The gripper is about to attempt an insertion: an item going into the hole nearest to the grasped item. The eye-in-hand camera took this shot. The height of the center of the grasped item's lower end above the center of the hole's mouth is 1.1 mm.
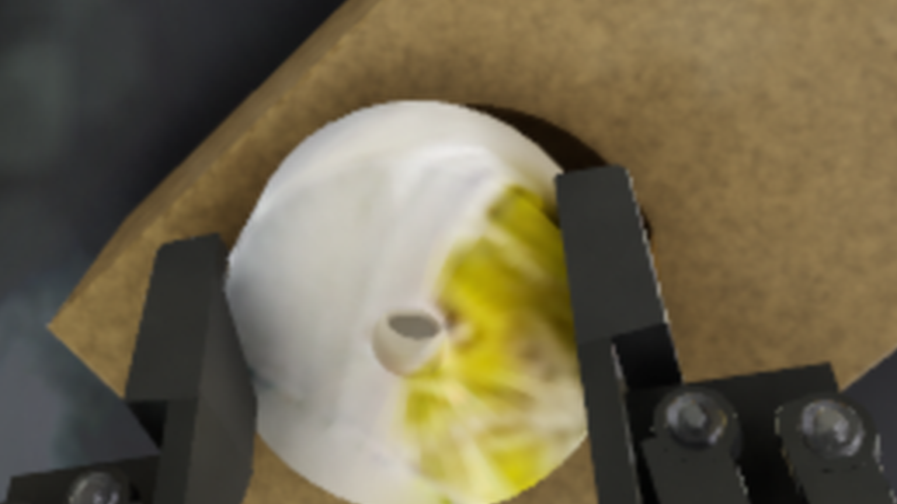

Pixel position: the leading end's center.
(425, 264)
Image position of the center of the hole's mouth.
(476, 273)
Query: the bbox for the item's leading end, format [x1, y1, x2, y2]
[254, 98, 602, 422]
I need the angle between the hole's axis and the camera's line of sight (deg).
27
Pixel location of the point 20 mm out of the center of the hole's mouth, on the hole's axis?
(467, 366)
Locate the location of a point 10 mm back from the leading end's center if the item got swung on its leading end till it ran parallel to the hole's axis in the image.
(417, 307)
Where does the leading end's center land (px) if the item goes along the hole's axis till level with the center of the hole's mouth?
(425, 260)
